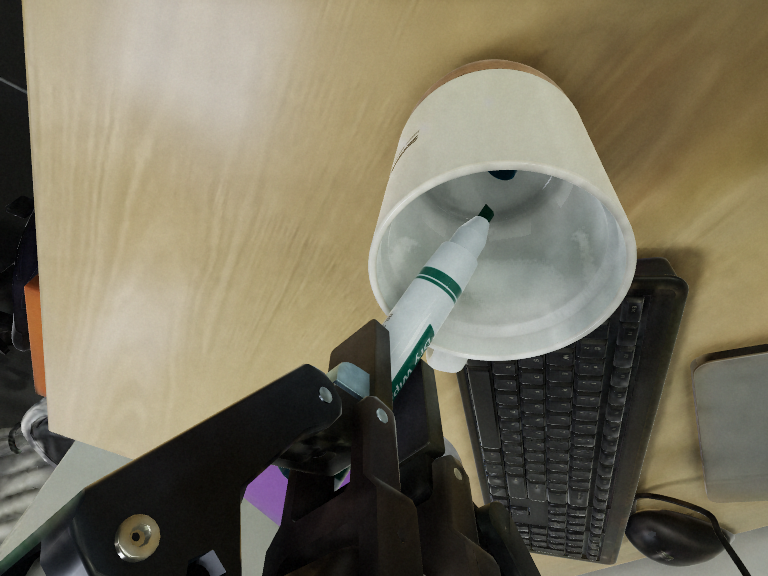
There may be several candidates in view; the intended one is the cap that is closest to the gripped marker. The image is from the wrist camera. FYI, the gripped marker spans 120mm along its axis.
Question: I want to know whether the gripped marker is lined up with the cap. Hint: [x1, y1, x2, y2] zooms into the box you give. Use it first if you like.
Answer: [440, 110, 590, 260]
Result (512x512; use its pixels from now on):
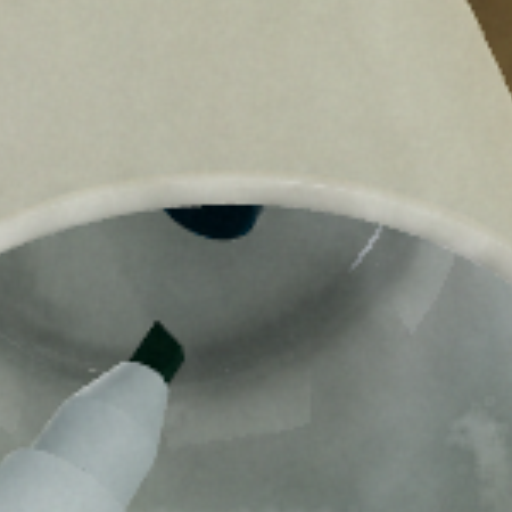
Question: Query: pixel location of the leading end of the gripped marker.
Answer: (169, 329)
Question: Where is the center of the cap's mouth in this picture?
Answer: (204, 198)
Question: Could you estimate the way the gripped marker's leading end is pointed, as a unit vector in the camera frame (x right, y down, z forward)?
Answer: [0.56, -0.78, 0.28]
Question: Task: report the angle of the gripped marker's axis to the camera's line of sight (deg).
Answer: 57.8°
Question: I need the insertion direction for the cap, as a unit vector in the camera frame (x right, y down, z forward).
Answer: [0.54, -0.78, 0.31]
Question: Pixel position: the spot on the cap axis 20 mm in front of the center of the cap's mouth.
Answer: (125, 316)
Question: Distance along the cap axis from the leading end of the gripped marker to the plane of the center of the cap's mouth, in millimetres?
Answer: 22 mm
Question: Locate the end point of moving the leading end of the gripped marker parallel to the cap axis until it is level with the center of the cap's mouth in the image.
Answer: (254, 197)
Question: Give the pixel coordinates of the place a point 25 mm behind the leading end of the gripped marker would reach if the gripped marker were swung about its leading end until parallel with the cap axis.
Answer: (61, 495)
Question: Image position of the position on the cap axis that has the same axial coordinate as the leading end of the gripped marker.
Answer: (119, 326)
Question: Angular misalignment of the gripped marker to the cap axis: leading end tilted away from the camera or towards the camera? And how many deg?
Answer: Towards, 1.7°
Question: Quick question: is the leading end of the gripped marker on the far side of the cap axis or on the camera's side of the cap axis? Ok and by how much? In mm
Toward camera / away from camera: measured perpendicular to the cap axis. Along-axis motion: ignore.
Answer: Camera's side, 5 mm
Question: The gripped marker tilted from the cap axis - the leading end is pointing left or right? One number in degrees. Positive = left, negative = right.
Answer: -1.1
